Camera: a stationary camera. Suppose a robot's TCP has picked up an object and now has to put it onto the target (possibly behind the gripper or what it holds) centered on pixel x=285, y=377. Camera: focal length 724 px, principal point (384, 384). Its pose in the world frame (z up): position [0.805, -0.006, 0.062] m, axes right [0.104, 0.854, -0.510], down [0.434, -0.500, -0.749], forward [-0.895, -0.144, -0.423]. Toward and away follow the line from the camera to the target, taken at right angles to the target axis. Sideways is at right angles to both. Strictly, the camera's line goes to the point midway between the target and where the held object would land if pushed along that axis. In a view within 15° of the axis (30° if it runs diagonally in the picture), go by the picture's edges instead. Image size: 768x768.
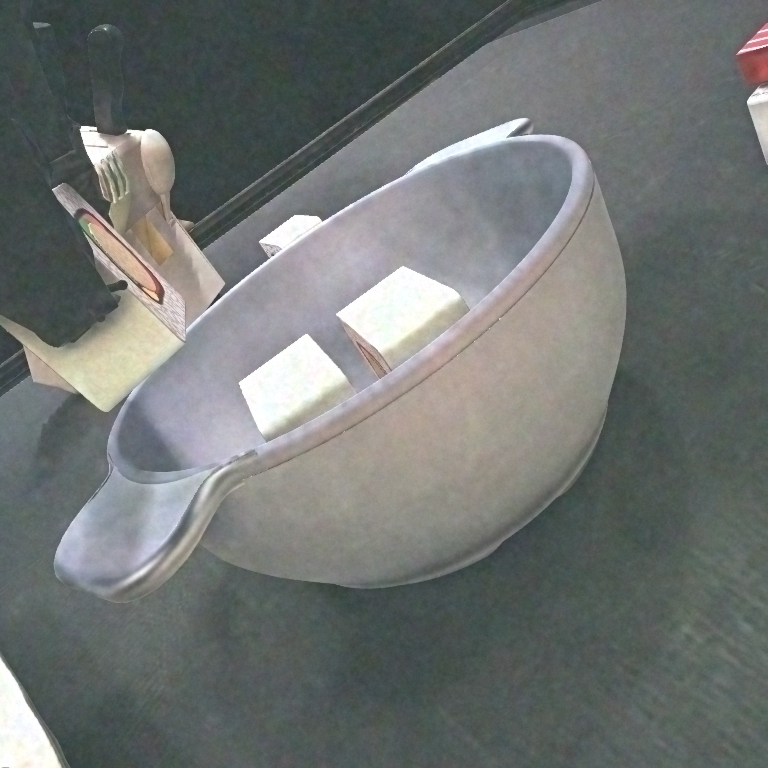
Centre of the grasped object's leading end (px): (235, 373)
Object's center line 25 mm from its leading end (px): (154, 293)
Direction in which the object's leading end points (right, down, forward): [0.61, 0.67, 0.42]
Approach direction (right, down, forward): [0.51, 0.75, 0.42]
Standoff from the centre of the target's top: 6.4 mm
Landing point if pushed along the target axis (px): (251, 394)
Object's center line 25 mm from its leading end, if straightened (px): (165, 284)

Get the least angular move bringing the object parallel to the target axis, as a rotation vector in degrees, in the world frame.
[-7, -1, 0]

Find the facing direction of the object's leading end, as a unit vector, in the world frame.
[-0.02, 0.12, -0.99]

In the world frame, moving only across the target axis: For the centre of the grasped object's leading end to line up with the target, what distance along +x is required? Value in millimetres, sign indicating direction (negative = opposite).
+2.0

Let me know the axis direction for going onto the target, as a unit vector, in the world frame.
[0.00, 0.00, -1.00]

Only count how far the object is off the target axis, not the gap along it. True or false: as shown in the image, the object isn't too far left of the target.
False

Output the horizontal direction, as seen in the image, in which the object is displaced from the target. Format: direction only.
left

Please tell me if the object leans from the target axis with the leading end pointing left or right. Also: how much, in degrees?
7° right

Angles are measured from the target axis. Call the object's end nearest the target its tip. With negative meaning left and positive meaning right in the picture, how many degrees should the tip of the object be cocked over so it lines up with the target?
-7°

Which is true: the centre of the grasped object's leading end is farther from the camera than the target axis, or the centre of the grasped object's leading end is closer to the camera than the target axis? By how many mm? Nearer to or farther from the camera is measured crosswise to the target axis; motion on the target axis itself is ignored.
4.7 mm farther

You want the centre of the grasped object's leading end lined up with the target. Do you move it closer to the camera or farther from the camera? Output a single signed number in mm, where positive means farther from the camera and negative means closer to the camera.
-4.7

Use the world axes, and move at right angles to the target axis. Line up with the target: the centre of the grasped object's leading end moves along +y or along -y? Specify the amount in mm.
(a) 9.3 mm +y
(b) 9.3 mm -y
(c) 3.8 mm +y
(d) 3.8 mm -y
a
